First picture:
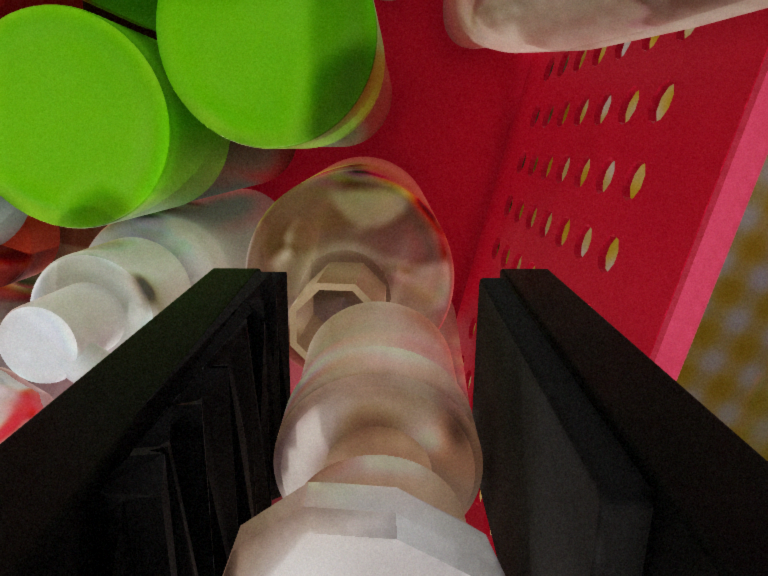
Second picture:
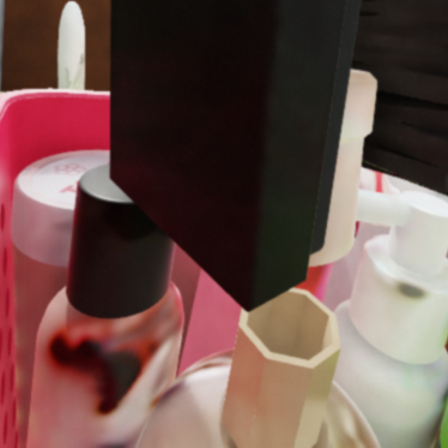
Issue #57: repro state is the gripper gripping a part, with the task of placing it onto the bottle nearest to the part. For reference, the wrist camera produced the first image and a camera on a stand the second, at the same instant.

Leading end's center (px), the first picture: [379, 371]
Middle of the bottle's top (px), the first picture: [335, 329]
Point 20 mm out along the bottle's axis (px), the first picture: [321, 367]
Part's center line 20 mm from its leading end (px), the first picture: [373, 442]
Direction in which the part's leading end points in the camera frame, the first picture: [0.02, -0.31, 0.95]
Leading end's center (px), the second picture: [277, 222]
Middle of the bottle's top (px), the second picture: [289, 319]
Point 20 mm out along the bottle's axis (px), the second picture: [309, 224]
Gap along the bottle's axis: 23.3 mm
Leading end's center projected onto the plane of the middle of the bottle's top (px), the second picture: [252, 346]
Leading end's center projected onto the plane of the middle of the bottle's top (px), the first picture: [384, 326]
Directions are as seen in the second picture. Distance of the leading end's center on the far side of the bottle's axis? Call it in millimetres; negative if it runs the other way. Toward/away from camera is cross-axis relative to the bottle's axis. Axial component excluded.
-8.3
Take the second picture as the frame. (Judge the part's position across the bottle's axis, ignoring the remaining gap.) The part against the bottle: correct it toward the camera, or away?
away
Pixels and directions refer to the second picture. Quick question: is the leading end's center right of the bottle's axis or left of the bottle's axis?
Left
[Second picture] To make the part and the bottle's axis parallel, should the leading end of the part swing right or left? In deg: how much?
4° left
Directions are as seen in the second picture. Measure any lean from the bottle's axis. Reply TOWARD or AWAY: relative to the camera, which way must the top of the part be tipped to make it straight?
TOWARD
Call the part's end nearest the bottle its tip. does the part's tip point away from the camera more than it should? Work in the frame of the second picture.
no
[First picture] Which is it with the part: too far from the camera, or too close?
Too close to the camera, 3.2 mm.
